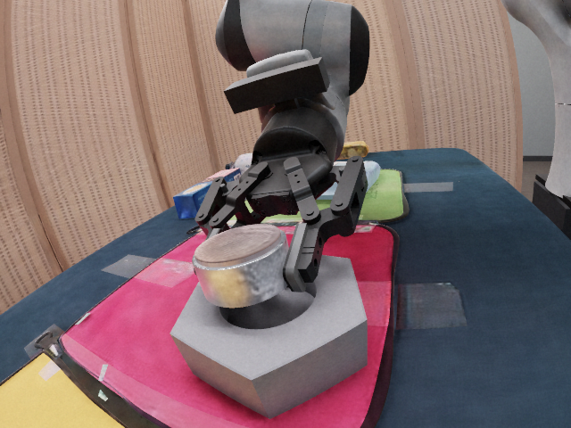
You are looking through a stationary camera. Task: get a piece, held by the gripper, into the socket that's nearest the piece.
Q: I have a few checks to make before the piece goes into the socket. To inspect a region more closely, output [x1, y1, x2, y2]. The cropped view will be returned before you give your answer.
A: [180, 210, 380, 410]
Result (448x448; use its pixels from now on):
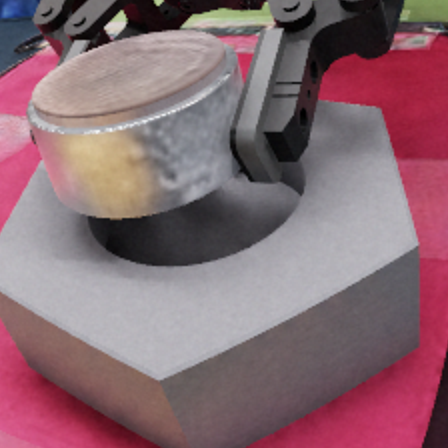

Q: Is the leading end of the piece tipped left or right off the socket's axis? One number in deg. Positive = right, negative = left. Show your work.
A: Leading end at (153, 157)
20 mm back along its center line: (134, 94)
If it were straight, that would be at (136, 95)
The difference has a component of 1.5 px left
At about 3.74 px/mm, that's 1.5 / 3.74 = 0.4 mm
Its back end leans asin(0.4 / 20) = 1° that way, so its leading end points right
Final answer: 1

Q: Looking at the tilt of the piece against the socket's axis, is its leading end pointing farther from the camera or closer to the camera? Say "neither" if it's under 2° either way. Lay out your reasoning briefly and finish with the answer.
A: If it were straight, the piece would be seen about 59° from end-on
It's seen about 62° from end-on
Its back end leans 62 - 59 = 3° farther from the camera, so its leading end points closer to the camera
Final answer: closer

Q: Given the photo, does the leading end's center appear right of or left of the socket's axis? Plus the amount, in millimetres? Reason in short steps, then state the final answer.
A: Leading end at (153, 157), socket at (194, 190)
Gap along the axis ≈ 11.7 mm
Pushed straight in, it lands at (163, 191)
Its miss has a component of 29.9 px left
Scale that way ≈ 3.49 px/mm
Offset = 29.9 / 3.49 = 8.6 mm
Final answer: left, 8.6 mm

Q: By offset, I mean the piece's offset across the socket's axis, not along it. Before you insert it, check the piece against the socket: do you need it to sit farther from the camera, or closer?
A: Closer

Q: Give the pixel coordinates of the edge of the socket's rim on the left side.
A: (87, 217)

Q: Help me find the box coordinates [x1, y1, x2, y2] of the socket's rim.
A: [87, 130, 305, 266]

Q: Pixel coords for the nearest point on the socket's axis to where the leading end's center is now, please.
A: (185, 156)
